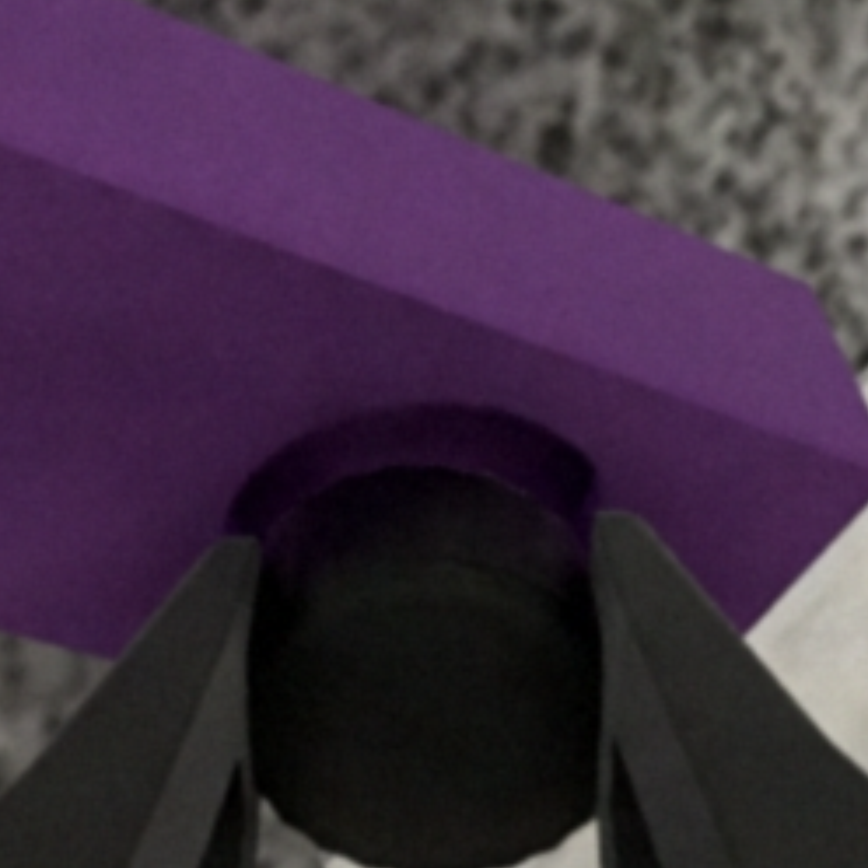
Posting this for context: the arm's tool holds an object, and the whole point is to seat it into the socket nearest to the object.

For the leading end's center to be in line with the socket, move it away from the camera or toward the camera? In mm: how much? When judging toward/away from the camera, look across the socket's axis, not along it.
Away, 1.6 mm

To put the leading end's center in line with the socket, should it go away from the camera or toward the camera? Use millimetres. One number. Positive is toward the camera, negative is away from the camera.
-1.6

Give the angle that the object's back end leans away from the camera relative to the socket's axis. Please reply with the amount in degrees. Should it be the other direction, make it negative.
-14.0

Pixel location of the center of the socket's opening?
(420, 546)

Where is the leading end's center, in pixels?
(424, 612)

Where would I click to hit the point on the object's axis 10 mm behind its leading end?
(425, 704)

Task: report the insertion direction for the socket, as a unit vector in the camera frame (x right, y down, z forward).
[-0.10, -0.54, 0.83]

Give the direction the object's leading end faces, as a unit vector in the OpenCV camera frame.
[0.00, -0.34, 0.94]

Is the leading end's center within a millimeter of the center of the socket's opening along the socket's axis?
No

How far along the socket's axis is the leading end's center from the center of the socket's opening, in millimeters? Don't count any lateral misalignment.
7.7 mm

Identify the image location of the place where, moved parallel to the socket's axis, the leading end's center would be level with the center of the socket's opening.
(414, 533)

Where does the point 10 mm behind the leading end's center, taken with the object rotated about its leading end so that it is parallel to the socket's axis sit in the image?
(439, 729)
